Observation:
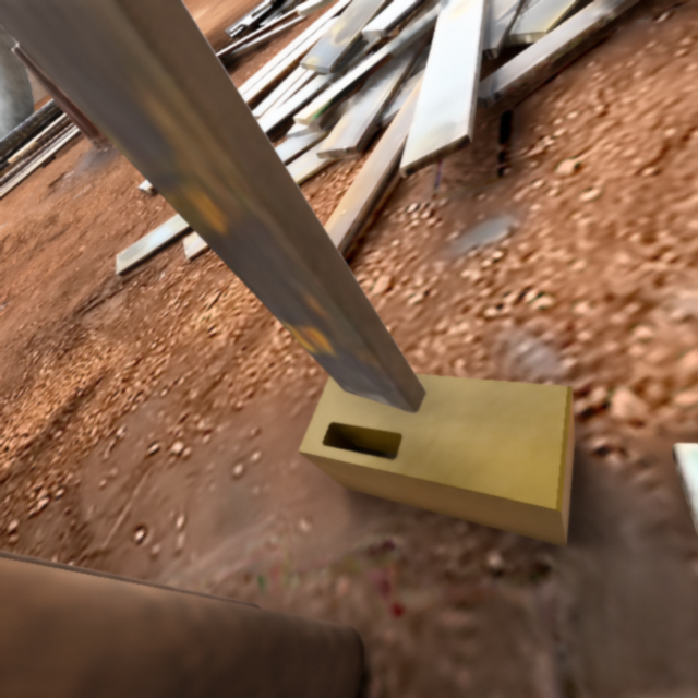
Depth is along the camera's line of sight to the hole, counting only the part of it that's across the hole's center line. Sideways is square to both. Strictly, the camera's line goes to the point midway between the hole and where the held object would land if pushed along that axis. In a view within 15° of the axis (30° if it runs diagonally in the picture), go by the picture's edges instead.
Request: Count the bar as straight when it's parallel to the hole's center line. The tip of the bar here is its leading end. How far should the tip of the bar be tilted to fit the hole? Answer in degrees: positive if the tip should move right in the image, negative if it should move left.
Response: -2°

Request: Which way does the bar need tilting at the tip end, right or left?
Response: Left

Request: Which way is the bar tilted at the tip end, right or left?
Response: Right

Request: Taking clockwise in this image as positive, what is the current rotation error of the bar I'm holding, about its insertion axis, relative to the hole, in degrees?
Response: +10°

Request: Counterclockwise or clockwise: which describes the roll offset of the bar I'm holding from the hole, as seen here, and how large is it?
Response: Clockwise, 10°.

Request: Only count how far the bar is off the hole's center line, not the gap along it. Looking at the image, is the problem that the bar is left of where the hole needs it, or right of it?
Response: It's right of it.

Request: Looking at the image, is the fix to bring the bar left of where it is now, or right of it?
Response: The fix is to bring it left.

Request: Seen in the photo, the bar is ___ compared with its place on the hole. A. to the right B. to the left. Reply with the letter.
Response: A
